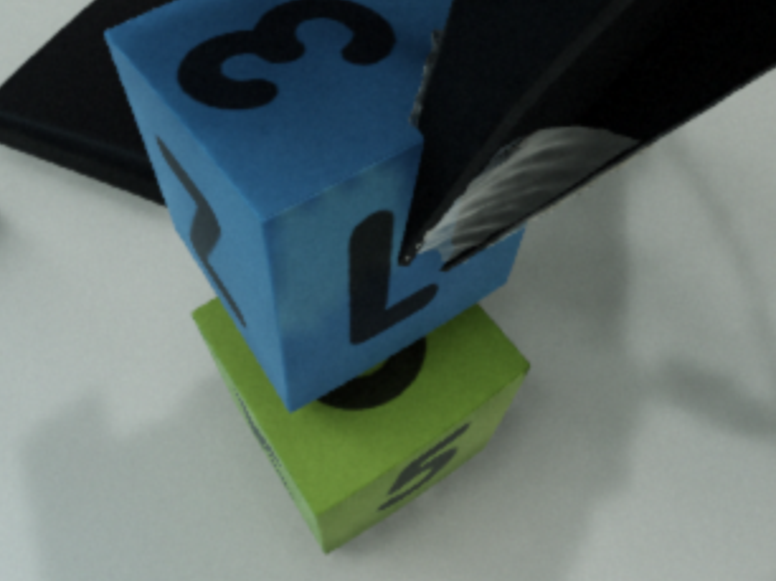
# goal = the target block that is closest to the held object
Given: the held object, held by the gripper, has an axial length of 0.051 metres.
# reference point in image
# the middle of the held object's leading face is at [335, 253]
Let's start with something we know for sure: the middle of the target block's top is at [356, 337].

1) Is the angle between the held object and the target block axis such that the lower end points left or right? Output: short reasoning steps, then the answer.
Lower end at [335, 253]
50 mm back along its center line: [323, 35]
If it were straight, that would be at [306, 42]
The difference has a component of 17.9 px right
At about 7.14 px/mm, that's 17.9 / 7.14 = 2.5 mm
Its upper end leans asin(2.5 / 50) = 3° that way, so its lower end points left
Answer: left

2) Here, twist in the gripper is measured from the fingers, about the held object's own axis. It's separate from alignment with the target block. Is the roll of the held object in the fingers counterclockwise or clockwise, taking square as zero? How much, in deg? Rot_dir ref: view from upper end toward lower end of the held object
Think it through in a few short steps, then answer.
Across its lower end, its midline runs from [226, 311] to [430, 201]
Square in the fingers, that would run from [219, 297] to [440, 213]
So it's rolled about 9° counterclockwise
Answer: 9° counterclockwise

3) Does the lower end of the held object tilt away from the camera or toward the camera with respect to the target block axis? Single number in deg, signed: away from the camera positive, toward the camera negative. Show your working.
If it were straight, the held object would be seen about 36° from end-on
It's seen about 37° from end-on
Its upper end leans 37 - 36 = 1° away from the camera, so its lower end points toward the camera
Answer: -1

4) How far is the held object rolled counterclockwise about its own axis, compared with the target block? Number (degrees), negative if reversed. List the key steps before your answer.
Across its lower end, its midline runs from [226, 311] to [430, 201]
Matched to the target block, that would run from [228, 314] to [428, 199]
So it's rolled about 2° clockwise
Answer: -2

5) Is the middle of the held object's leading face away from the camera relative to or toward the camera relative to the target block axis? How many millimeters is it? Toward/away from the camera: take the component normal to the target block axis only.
15.5 mm away

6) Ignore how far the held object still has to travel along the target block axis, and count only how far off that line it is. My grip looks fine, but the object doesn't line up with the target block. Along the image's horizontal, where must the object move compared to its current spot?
To the right of it.

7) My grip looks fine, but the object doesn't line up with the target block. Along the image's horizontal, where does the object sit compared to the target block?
To the left of it.

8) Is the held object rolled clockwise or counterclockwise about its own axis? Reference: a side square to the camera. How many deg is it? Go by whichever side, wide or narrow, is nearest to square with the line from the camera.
33° counterclockwise

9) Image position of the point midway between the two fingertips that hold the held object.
[347, 180]

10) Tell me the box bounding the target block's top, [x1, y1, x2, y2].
[187, 196, 534, 519]

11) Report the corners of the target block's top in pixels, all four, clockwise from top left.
[187, 311], [378, 196], [534, 365], [315, 519]

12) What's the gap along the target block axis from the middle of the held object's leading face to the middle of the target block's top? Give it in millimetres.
6.2 mm

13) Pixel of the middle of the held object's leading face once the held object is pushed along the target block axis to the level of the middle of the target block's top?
[337, 271]
